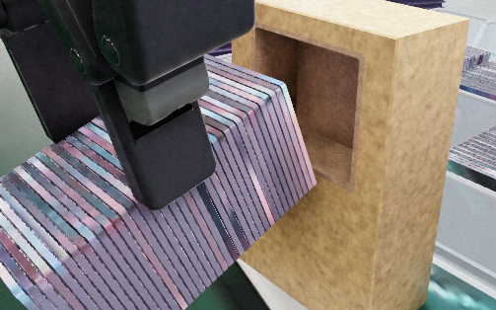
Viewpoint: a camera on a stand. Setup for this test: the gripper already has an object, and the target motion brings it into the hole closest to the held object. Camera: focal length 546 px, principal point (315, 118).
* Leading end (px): (254, 115)
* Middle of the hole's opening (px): (300, 104)
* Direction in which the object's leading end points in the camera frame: [0.66, -0.57, 0.49]
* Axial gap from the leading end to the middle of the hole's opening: 12.2 mm
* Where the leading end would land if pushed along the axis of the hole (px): (279, 107)
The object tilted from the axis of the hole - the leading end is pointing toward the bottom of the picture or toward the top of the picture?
Up
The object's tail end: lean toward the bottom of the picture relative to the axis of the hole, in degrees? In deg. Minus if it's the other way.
18
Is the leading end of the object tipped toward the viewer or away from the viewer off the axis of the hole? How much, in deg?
Toward, 10 deg
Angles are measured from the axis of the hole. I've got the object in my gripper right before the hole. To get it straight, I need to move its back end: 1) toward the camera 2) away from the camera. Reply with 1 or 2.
1
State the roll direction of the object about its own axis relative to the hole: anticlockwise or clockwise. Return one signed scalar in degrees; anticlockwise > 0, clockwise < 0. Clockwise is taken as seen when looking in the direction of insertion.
1
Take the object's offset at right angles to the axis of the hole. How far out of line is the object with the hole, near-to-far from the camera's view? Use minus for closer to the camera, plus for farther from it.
+11.8 mm
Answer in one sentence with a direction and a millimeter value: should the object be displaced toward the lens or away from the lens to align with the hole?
It should be displaced 11.8 mm toward the lens.
